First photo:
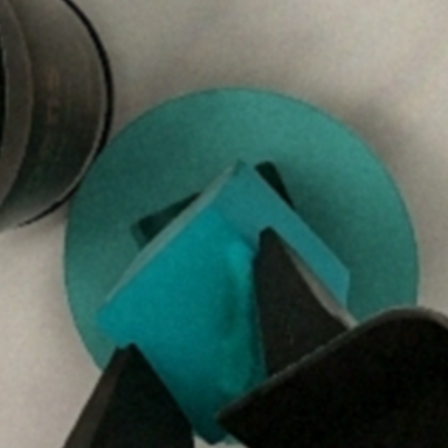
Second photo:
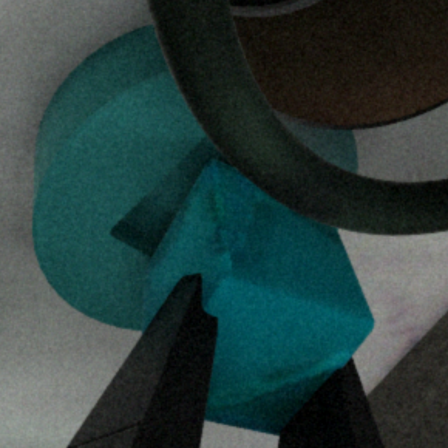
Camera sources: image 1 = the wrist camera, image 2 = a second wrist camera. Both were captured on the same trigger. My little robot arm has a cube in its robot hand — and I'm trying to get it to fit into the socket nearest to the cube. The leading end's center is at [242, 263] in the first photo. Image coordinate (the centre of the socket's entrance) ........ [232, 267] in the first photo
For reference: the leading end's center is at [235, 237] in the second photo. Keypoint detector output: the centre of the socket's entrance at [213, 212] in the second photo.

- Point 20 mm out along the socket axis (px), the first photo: [223, 284]
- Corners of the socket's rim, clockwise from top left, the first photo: [128, 225], [271, 158], [343, 311], [196, 372]
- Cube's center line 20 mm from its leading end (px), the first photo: [224, 292]
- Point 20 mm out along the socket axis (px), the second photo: [235, 263]
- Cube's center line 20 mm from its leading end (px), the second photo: [247, 291]
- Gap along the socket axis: 9.0 mm
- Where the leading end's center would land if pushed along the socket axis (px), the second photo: [226, 216]
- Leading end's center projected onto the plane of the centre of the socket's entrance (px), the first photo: [245, 256]
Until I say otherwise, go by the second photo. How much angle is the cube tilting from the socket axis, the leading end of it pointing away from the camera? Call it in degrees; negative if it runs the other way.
7
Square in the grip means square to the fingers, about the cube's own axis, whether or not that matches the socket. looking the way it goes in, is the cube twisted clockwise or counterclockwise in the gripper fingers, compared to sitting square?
counterclockwise
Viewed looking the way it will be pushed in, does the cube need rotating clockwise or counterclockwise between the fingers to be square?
clockwise
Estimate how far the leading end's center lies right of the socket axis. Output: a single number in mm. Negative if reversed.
2.8
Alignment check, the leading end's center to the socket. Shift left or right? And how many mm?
Left, 2.8 mm
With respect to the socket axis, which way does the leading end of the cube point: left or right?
Right
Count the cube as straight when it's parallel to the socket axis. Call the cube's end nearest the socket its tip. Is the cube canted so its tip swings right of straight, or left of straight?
Right
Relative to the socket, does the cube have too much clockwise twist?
No.
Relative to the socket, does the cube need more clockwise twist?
Yes.
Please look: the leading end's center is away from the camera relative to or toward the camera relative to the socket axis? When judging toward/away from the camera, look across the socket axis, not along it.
Away
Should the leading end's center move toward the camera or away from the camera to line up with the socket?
Toward
